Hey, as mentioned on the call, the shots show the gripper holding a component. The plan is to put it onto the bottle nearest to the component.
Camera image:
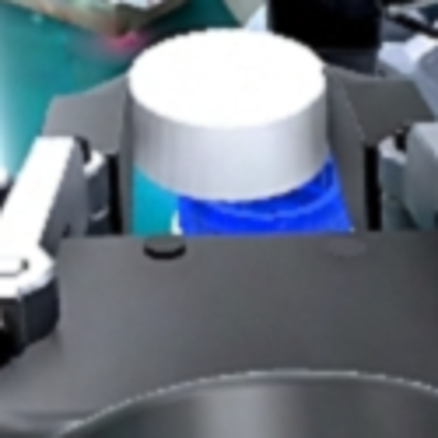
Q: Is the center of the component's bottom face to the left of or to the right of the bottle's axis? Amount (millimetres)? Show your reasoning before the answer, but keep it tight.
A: Leading end at [229, 145], bottle at [262, 170]
Gap along the axis ≈ 4.2 mm
Pushed straight on, it lands at [230, 166]
Its miss has a component of 32.1 px left
Scale that way ≈ 5.43 px/mm
Offset = 32.1 / 5.43 = 5.9 mm
Answer: Left, 5.9 mm
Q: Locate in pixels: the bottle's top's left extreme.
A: [180, 170]
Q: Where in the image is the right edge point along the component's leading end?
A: [330, 145]
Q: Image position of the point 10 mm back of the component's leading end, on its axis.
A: [227, 96]
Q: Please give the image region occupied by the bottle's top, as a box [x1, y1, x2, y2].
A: [180, 127, 345, 219]
